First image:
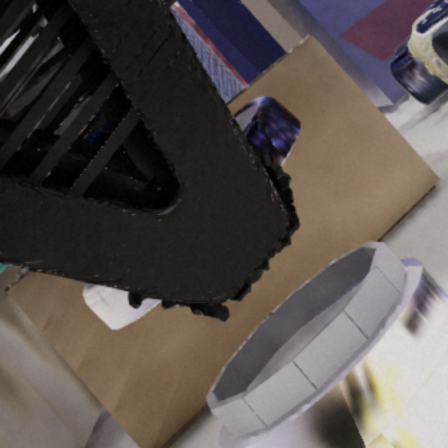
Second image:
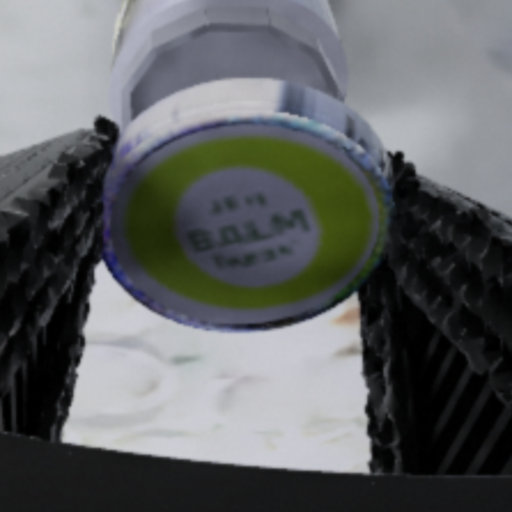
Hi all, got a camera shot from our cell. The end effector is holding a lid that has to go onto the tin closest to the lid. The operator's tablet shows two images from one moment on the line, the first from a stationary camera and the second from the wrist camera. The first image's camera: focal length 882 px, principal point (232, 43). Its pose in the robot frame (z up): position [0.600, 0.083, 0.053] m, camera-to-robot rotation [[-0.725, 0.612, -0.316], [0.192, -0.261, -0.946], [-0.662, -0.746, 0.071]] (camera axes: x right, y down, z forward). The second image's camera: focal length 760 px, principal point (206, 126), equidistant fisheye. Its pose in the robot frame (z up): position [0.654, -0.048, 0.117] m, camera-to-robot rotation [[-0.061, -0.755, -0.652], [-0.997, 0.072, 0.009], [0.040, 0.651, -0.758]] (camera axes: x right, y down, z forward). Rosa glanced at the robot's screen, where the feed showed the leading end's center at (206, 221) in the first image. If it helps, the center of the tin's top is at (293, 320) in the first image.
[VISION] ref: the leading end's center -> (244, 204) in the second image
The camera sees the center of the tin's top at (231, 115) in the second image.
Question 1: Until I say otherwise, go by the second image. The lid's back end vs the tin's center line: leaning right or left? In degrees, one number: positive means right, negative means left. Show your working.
Leading end at (244, 204)
10 mm back along its center line: (243, 254)
If it were straight, that would be at (250, 260)
The difference has a component of 6.2 px left
At about 7.71 px/mm, that's 6.2 / 7.71 = 0.8 mm
Its back end leans asin(0.8 / 10) = 5° that way, so its leading end points right
So: -5
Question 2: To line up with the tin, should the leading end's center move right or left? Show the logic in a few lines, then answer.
Leading end at (244, 204), tin at (231, 115)
Gap along the axis ≈ 19.5 mm
Pushed straight on, it lands at (235, 115)
Its miss has a component of 4.1 px right
Scale that way ≈ 6.32 px/mm
Offset = 4.1 / 6.32 = 0.6 mm
So: left
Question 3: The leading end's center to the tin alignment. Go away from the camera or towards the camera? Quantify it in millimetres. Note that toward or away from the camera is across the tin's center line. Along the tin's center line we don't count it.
0.1 mm away
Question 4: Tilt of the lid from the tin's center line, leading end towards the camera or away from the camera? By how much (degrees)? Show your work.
If it were straight, the lid would be seen about 47° from end-on
It's seen about 40° from end-on
Its back end leans 47 - 40 = 7° towards the camera, so its leading end points away from the camera
So: 7° away
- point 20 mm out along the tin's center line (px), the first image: (205, 218)
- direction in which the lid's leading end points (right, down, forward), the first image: [0.73, 0.69, 0.05]
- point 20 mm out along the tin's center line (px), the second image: (240, 208)
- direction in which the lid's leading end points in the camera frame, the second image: [0.05, -0.56, 0.83]
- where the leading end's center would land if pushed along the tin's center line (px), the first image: (292, 320)
